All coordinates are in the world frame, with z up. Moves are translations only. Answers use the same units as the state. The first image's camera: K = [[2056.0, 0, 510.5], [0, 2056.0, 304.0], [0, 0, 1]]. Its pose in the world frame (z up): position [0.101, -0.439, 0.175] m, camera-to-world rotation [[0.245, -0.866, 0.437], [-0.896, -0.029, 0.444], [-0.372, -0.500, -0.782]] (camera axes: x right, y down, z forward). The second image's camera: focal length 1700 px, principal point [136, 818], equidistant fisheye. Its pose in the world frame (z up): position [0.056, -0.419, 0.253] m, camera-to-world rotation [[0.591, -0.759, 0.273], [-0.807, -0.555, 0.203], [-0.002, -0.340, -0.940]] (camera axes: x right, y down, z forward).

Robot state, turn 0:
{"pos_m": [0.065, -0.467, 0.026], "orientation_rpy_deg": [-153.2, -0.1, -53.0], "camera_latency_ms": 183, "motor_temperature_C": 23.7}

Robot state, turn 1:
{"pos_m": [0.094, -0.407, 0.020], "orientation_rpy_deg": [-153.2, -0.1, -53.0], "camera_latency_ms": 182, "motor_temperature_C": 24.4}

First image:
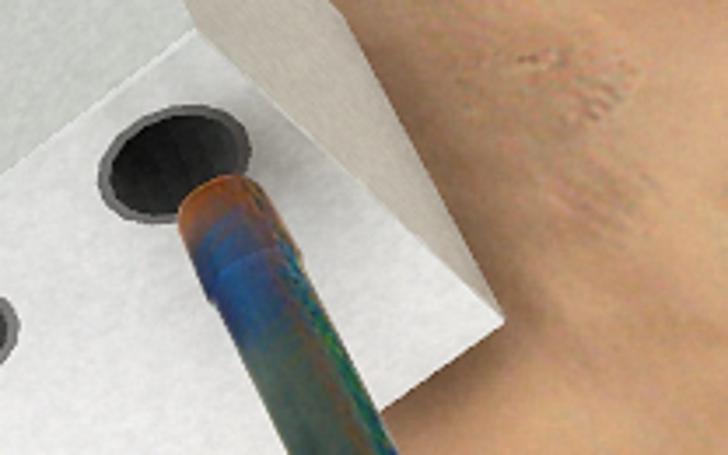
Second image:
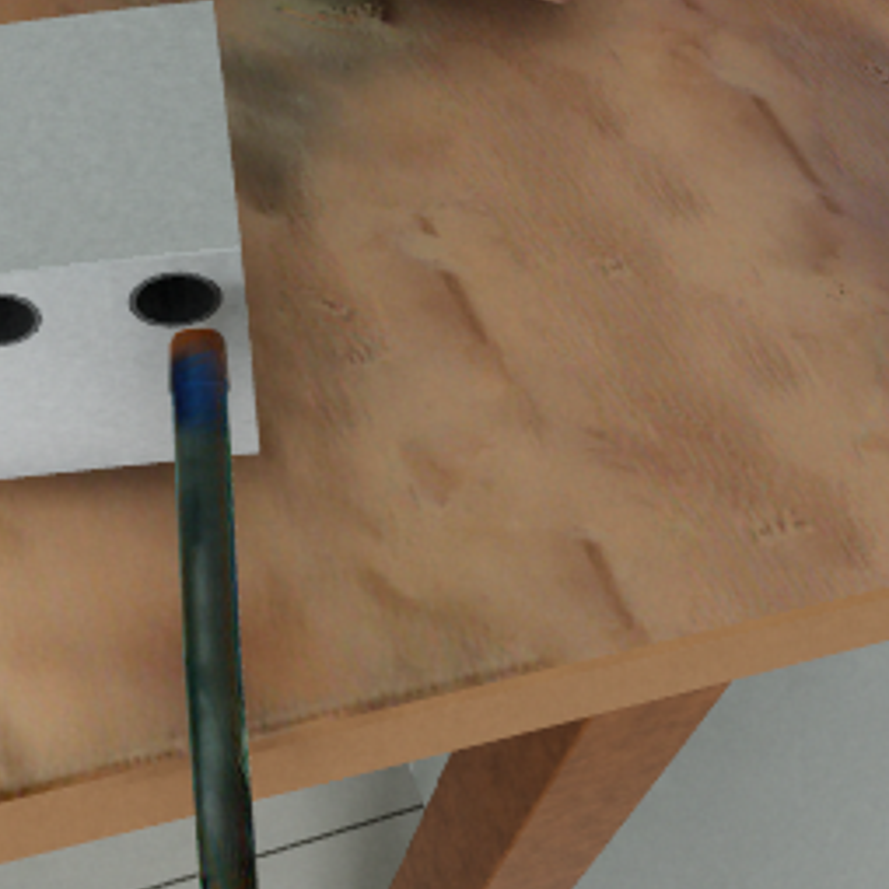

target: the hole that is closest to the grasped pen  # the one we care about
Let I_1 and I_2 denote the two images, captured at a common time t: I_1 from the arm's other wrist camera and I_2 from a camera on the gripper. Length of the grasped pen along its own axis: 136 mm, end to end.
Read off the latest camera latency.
182 ms
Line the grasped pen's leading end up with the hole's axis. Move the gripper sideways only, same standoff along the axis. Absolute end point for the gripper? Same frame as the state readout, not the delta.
[0.092, -0.405, 0.018]
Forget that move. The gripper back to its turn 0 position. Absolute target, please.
[0.065, -0.467, 0.026]
